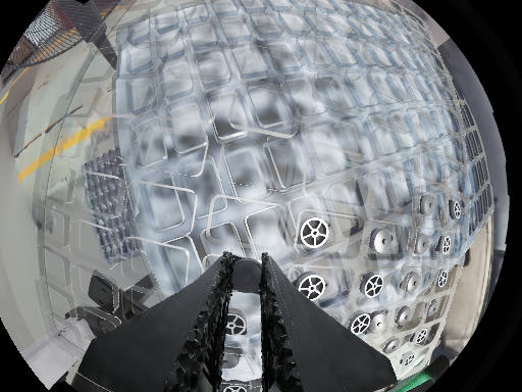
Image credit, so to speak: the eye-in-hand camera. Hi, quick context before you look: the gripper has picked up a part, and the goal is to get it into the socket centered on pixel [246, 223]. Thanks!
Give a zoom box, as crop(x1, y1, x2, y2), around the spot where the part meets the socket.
crop(120, 150, 360, 390)
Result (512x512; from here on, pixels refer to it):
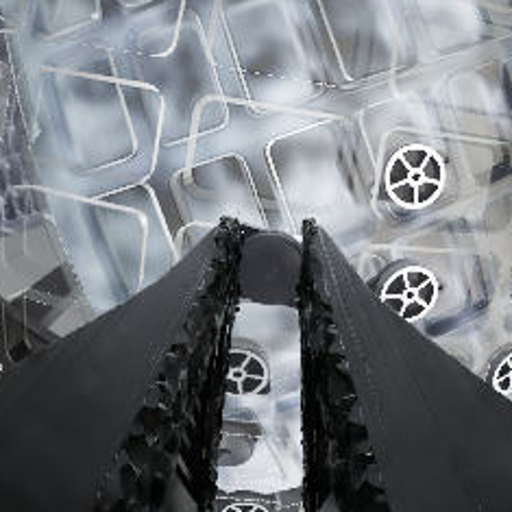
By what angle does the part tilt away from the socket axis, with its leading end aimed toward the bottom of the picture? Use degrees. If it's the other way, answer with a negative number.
2
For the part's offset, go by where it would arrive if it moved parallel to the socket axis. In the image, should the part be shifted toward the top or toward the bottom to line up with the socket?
Toward the top
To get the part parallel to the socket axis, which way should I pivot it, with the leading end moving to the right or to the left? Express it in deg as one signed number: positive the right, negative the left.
-4
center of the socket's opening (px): [270, 157]
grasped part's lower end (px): [270, 264]
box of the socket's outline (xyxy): [178, 90, 360, 220]
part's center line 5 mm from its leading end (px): [269, 271]
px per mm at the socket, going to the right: 4.1
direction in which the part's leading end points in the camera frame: [-0.05, 0.09, 0.99]
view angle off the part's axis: 17 deg
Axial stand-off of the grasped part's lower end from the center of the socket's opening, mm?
Can't tell exactly from nearly end-on: probably 0 to 8 mm. A look from the side would help.
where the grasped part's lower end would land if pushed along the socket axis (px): [269, 263]
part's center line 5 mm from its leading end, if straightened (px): [271, 271]
